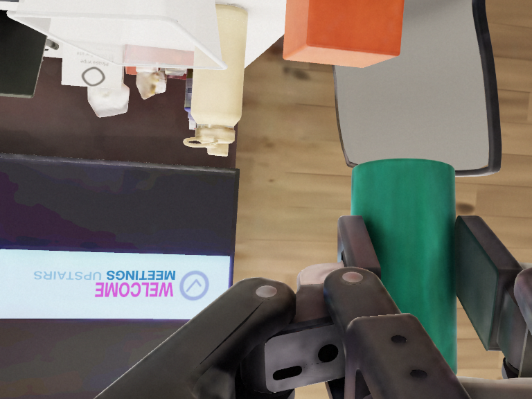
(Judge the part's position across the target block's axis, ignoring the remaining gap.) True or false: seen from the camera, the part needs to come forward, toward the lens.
False
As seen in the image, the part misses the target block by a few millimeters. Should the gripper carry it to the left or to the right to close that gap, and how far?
To the left, 22.5 mm
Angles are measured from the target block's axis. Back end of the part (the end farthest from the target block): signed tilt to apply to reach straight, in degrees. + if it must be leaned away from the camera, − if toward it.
12.5°
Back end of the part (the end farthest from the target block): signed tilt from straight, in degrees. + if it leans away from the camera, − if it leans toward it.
-12.5°
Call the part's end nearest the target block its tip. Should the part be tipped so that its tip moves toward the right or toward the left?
Its tip should move toward the right.
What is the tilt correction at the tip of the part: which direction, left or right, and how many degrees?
Right, 3.5°
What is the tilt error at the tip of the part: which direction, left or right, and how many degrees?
Left, 3.5°
